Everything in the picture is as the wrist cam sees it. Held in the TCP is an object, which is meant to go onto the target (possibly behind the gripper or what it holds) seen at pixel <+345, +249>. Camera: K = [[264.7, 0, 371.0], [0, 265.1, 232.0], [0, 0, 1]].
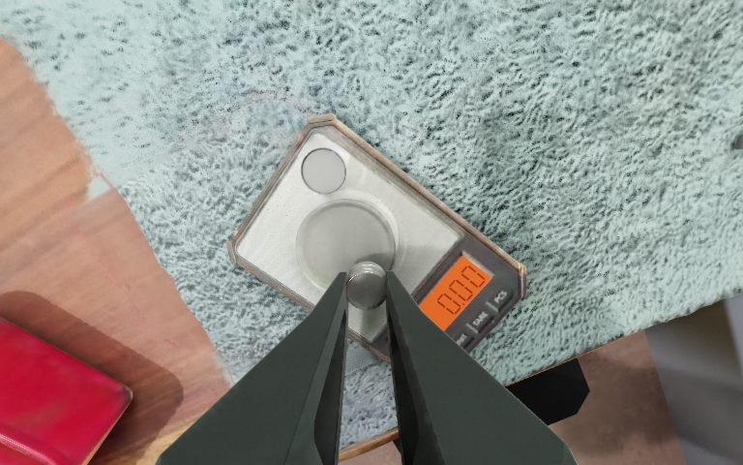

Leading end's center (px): (366, 279)
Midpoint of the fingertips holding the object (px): (366, 281)
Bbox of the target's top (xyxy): [295, 199, 395, 295]
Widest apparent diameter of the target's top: 101 px
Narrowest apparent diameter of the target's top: 96 px
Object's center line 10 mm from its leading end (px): (366, 290)
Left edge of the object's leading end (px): (347, 276)
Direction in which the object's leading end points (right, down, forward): [-0.01, -0.28, 0.96]
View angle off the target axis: 17 deg
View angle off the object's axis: 26 deg
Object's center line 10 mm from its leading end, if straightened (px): (366, 289)
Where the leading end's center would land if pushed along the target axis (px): (366, 271)
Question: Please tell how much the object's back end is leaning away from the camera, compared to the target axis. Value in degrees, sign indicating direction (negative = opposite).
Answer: 3
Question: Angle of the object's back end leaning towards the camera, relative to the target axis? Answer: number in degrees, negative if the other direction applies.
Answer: -3
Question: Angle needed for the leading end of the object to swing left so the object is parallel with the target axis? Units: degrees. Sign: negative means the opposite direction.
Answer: -1
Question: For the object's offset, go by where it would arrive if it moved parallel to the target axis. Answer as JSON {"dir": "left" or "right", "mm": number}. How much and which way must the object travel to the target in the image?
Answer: {"dir": "left", "mm": 11.1}
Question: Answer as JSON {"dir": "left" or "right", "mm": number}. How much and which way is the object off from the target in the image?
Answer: {"dir": "right", "mm": 11.1}
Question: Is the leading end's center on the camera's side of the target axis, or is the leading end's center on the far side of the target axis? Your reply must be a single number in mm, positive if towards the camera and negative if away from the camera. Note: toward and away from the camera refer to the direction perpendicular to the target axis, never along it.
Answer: -9.1
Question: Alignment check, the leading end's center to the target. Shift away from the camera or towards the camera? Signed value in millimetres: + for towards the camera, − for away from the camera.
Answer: 9.1
